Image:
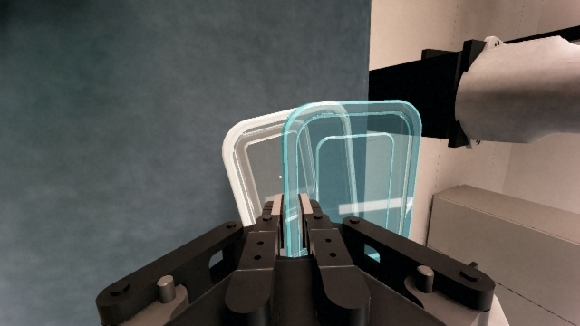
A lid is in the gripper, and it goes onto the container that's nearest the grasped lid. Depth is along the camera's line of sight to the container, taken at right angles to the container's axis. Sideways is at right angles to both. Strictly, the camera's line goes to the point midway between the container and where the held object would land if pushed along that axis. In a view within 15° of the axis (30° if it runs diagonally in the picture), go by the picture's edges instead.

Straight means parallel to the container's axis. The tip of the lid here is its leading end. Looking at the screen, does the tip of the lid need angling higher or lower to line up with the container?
Lower
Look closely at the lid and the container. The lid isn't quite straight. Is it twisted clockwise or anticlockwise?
clockwise
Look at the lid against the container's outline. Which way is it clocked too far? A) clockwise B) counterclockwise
A
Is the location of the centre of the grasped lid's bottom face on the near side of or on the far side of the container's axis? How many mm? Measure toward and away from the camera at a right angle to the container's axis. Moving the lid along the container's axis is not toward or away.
Far side, 24 mm
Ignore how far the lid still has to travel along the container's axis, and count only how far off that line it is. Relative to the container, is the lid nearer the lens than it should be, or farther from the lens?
Farther
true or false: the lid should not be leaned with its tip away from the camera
true
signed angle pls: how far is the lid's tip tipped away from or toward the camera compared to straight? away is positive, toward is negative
+9°
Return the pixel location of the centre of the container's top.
[305, 192]
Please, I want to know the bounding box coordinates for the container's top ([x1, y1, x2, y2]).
[224, 102, 359, 278]
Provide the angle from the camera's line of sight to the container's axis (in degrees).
37 degrees
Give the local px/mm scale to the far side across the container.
0.9
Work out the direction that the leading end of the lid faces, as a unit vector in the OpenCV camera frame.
[-0.27, -0.23, 0.93]
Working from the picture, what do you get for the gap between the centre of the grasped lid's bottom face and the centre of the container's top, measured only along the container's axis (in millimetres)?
23 mm
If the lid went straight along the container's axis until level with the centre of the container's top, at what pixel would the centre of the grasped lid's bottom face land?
[334, 183]
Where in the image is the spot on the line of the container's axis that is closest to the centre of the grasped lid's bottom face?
[320, 202]
